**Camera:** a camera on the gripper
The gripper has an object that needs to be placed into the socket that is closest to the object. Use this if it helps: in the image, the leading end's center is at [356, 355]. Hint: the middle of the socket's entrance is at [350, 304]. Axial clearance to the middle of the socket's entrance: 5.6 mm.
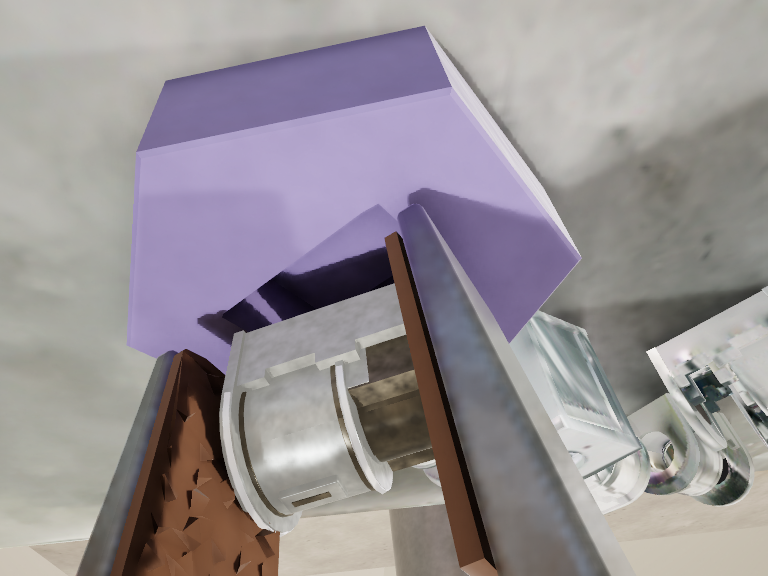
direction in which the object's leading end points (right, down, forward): [-0.10, -0.57, 0.81]
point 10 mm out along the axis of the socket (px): [353, 347]
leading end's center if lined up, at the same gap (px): [352, 328]
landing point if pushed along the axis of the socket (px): [354, 333]

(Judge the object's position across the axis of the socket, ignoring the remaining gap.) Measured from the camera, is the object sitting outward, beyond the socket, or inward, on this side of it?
Outward

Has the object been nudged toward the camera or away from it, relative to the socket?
Away from it

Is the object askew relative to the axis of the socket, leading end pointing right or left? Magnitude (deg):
0°

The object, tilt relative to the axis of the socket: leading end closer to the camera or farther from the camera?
farther

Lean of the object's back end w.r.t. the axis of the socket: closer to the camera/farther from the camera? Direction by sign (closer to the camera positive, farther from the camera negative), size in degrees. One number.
+11

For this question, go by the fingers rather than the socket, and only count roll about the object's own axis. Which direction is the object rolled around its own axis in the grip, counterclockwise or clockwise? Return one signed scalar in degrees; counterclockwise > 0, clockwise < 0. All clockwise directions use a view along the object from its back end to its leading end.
-13

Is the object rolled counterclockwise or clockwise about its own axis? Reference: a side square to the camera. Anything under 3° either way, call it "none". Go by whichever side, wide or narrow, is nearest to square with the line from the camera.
counterclockwise

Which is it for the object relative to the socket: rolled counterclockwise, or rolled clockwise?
clockwise

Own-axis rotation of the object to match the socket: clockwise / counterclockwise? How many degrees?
22° counterclockwise
